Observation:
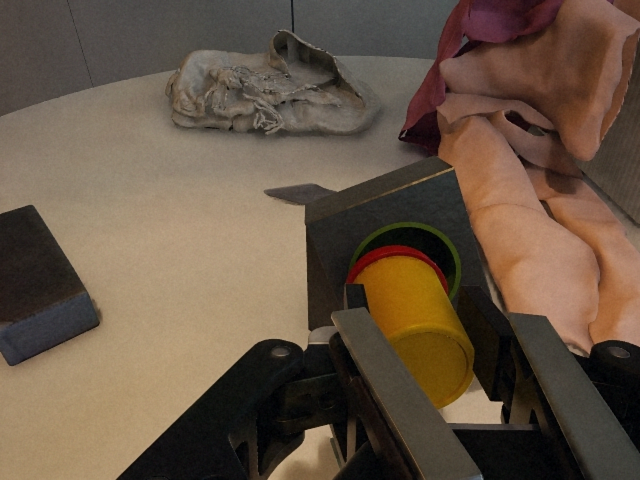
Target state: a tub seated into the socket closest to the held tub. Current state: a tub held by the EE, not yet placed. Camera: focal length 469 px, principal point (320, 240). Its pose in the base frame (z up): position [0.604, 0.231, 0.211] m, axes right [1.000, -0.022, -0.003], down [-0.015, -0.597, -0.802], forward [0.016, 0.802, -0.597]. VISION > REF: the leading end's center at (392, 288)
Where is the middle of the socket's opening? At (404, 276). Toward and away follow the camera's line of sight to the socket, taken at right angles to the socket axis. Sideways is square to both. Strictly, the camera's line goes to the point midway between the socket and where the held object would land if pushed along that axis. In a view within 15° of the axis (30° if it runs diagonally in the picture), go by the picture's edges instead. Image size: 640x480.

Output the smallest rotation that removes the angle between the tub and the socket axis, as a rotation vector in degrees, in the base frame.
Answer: [-4, 0, -1]
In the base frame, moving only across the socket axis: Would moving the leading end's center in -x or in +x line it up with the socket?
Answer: +x
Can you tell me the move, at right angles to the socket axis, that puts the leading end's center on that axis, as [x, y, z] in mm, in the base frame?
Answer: [5.6, 1.5, 4.7]
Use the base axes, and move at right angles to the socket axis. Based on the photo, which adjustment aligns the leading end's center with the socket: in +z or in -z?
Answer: +z
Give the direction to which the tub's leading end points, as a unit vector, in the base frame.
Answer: [-0.01, 0.97, -0.25]
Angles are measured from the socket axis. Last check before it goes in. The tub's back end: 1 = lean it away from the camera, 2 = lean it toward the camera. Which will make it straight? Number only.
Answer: 2
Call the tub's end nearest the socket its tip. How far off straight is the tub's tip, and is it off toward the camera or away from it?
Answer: 4°, toward the camera
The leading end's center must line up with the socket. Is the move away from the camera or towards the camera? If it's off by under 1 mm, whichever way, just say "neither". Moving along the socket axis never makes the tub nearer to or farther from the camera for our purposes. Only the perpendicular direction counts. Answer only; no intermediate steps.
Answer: towards
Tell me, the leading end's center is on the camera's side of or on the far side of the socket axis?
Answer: far side
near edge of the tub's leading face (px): (374, 248)
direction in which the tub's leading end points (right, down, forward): [-0.03, -0.38, 0.92]
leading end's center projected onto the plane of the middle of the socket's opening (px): (391, 286)
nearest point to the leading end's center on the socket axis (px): (405, 277)
